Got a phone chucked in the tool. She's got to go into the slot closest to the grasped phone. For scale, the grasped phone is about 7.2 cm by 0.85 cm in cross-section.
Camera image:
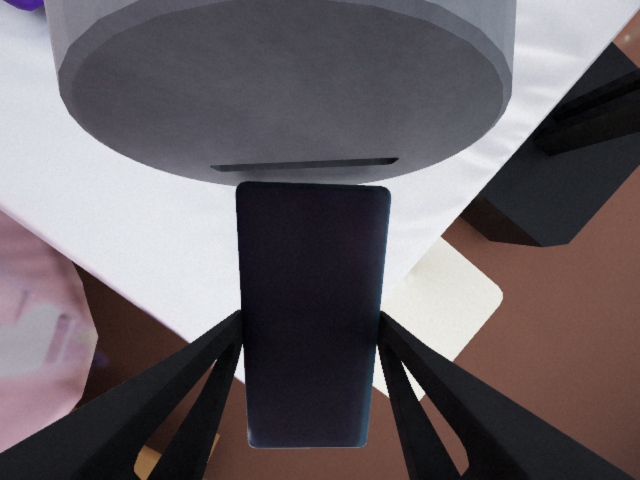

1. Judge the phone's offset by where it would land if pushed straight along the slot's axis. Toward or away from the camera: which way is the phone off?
Away from the camera

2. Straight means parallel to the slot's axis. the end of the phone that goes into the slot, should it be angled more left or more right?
left

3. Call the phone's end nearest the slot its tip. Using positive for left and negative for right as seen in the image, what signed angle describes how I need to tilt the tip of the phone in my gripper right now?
4°

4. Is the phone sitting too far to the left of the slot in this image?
No

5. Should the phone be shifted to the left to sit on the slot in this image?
Yes

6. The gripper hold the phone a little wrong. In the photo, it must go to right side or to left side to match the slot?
Left side

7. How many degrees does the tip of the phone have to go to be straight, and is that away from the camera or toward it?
5°, away from the camera

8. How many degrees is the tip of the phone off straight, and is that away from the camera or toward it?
5°, toward the camera

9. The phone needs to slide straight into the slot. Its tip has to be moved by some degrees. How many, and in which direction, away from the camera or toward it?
5 degrees, away from the camera.
